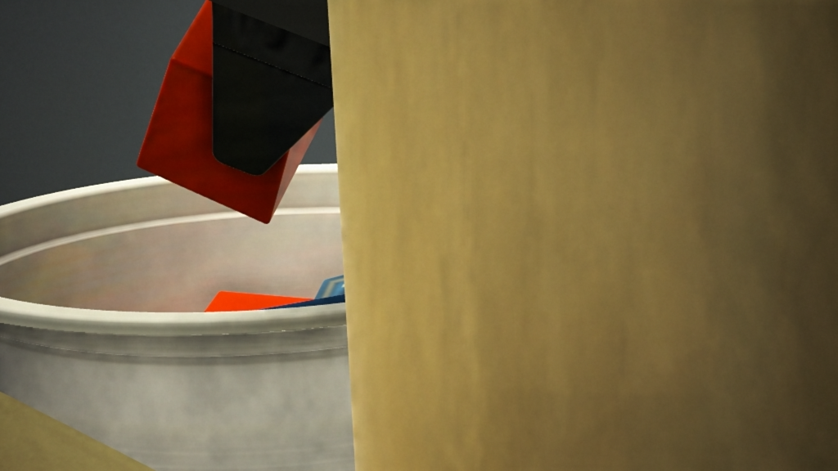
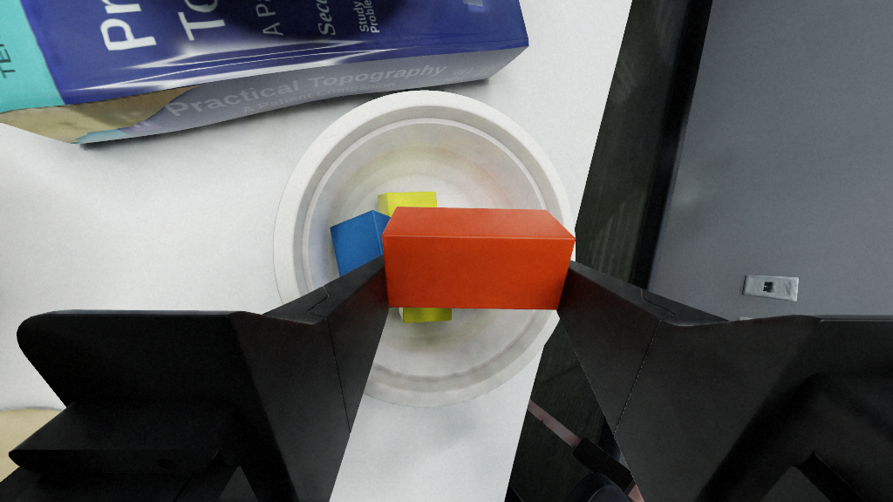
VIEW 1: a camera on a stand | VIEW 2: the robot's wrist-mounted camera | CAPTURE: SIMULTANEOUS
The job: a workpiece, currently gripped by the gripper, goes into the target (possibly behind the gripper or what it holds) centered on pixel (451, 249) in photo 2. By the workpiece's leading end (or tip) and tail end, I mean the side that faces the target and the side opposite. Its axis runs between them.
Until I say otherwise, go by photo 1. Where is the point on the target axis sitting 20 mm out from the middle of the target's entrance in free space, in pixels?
(256, 143)
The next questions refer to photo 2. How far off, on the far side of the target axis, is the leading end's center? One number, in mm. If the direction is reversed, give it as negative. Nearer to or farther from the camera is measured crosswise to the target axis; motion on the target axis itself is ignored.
-1
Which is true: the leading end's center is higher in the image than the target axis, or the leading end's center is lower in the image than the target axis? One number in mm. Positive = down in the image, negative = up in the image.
-3
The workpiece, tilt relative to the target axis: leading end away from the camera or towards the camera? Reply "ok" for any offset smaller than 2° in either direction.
away
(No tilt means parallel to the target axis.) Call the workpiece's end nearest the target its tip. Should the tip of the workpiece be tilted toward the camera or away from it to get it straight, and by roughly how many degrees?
Toward the camera, 20°
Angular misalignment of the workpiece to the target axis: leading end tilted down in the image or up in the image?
up
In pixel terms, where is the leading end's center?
(469, 241)
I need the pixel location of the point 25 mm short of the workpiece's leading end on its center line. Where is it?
(474, 274)
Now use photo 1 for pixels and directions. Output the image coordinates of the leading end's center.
(239, 126)
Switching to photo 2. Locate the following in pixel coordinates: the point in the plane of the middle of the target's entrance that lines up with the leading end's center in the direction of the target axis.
(449, 242)
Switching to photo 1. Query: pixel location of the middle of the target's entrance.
(262, 235)
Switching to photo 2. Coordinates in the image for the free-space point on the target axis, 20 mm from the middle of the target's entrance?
(467, 249)
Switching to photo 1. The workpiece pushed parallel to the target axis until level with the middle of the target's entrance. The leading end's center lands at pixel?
(246, 235)
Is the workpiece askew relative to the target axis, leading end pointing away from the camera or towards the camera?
away
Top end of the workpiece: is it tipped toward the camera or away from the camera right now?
toward
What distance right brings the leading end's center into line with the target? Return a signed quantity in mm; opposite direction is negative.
+3
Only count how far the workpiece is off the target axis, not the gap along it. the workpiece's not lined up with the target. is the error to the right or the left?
to the left
